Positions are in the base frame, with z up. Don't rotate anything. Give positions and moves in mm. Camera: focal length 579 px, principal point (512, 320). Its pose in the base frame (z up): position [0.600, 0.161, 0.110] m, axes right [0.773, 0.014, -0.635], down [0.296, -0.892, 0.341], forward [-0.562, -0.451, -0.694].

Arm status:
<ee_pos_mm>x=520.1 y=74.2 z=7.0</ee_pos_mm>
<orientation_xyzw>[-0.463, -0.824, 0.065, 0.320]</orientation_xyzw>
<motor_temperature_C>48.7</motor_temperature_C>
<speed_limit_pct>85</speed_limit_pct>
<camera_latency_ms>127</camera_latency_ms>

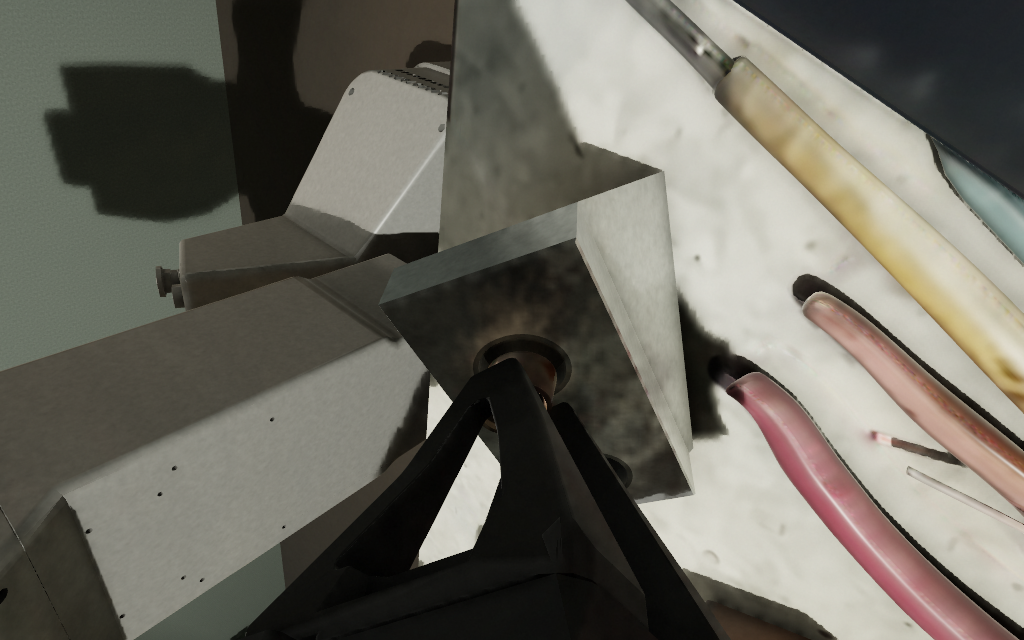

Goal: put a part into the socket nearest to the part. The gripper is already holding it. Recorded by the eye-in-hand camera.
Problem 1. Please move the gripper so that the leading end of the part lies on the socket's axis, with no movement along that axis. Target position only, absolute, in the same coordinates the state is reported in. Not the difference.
x=520.4 y=75.7 z=7.2

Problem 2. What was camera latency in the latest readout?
127 ms
